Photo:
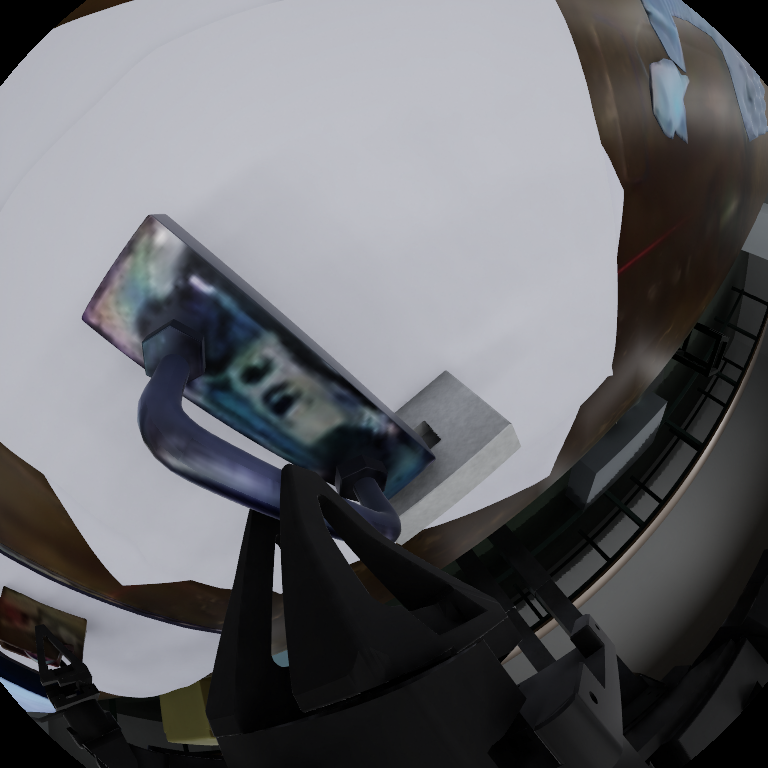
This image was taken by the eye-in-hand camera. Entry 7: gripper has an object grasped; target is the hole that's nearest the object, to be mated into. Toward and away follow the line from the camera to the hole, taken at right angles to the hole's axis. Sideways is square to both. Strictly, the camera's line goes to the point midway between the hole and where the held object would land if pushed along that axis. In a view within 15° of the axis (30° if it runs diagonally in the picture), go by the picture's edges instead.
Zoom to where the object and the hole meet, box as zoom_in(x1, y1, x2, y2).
zoom_in(50, 220, 480, 650)
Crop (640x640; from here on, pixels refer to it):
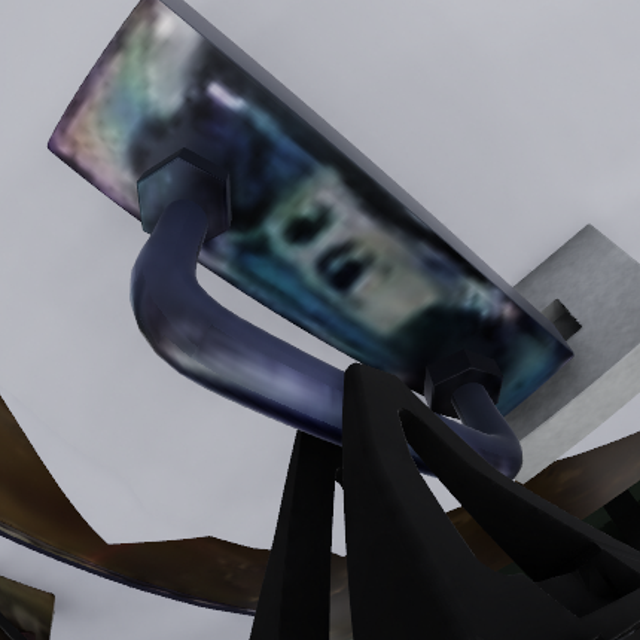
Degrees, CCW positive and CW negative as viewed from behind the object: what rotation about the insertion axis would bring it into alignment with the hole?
3°
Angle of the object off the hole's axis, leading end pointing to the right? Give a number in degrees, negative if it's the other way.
7
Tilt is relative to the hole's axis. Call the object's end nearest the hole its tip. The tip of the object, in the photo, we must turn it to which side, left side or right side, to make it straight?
left
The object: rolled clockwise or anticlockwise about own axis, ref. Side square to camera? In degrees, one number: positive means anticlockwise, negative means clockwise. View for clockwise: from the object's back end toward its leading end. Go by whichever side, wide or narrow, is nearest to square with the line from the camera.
-21
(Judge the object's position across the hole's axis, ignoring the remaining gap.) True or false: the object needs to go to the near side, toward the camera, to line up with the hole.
False
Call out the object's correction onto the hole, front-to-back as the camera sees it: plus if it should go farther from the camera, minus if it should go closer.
+16 mm
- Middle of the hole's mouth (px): [526, 347]
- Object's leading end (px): [523, 376]
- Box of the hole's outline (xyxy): [474, 297, 583, 399]
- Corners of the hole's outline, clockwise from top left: [474, 365], [557, 297], [583, 326], [493, 399]
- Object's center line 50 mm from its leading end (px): [444, 326]
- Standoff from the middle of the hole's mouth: 5 mm
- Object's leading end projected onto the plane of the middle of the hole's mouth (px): [529, 382]
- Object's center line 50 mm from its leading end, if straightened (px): [458, 316]
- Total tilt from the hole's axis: 8°
